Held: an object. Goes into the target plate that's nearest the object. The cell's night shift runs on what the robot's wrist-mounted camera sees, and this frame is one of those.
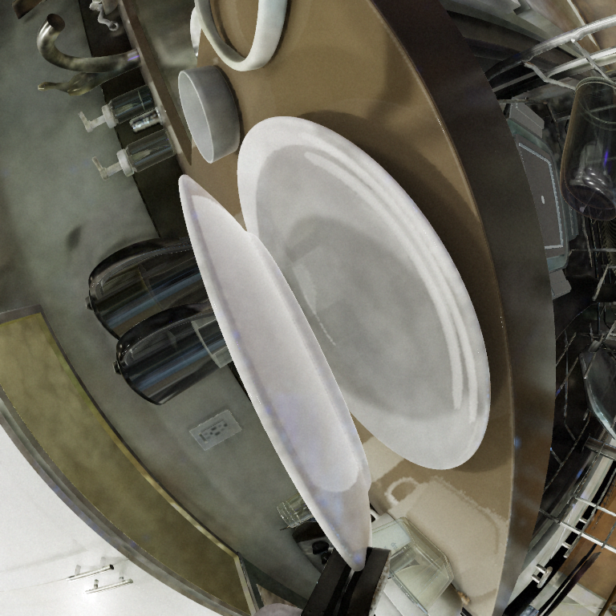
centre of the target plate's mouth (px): [323, 315]
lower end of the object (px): [303, 363]
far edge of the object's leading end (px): [294, 364]
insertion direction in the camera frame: [0.84, -0.48, 0.27]
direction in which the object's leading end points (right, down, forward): [0.90, -0.39, 0.18]
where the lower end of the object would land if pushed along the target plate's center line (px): [341, 339]
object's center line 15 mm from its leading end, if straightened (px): [278, 378]

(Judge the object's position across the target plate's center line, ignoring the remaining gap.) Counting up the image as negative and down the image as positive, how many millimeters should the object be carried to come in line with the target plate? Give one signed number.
-15.8 mm

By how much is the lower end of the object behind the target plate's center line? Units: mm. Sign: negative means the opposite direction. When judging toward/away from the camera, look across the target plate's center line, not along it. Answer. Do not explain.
-3.5

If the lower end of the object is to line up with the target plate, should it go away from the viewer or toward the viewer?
away

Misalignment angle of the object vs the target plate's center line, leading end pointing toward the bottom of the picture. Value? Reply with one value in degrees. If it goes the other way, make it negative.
7

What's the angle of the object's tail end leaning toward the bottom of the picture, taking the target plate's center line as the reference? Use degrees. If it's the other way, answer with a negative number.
-7

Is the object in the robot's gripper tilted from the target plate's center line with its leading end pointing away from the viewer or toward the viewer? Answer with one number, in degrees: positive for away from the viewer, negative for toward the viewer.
-5
